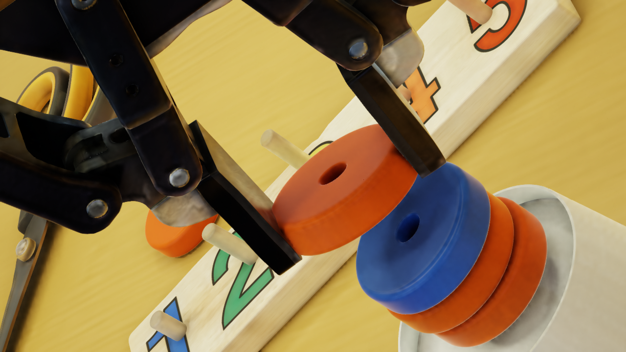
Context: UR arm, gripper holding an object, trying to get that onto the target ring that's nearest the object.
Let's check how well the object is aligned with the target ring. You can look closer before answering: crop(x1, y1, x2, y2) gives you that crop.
crop(240, 52, 540, 352)
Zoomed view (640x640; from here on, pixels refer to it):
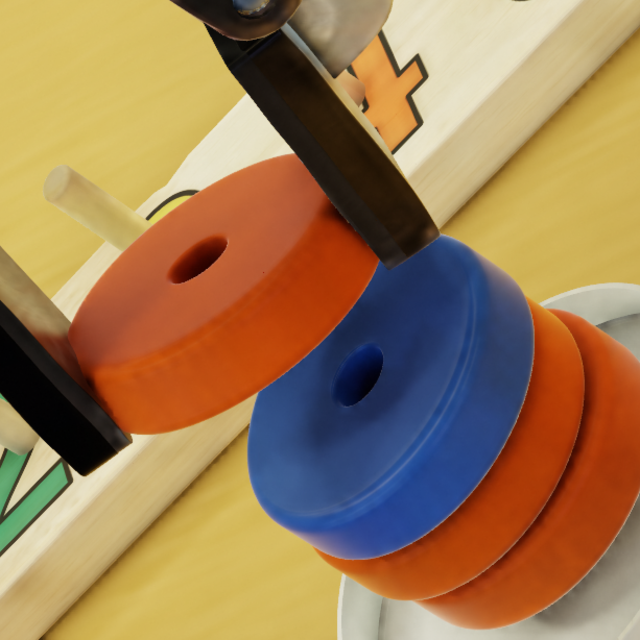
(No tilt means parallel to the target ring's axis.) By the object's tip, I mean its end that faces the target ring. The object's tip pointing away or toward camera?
toward
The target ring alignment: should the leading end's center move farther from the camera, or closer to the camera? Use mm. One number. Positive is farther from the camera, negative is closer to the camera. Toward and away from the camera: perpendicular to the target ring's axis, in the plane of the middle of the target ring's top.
-2.4
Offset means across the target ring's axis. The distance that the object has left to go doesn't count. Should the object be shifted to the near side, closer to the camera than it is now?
Yes
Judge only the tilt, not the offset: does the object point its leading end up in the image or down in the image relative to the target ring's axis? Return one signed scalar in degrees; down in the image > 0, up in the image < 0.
+18
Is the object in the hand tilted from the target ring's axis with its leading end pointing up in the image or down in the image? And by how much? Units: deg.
18° down
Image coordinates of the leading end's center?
[248, 325]
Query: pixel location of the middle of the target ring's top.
[356, 375]
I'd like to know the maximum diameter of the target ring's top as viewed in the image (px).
333
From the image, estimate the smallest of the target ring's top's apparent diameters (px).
179
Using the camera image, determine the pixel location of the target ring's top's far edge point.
[282, 327]
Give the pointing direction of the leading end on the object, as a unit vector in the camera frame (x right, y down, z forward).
[0.57, 0.74, 0.35]
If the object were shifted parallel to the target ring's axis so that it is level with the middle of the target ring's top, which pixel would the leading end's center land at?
[337, 382]
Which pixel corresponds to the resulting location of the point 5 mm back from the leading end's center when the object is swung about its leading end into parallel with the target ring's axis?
[215, 304]
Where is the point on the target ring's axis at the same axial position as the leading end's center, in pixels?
[267, 317]
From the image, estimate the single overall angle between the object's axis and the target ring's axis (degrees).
20
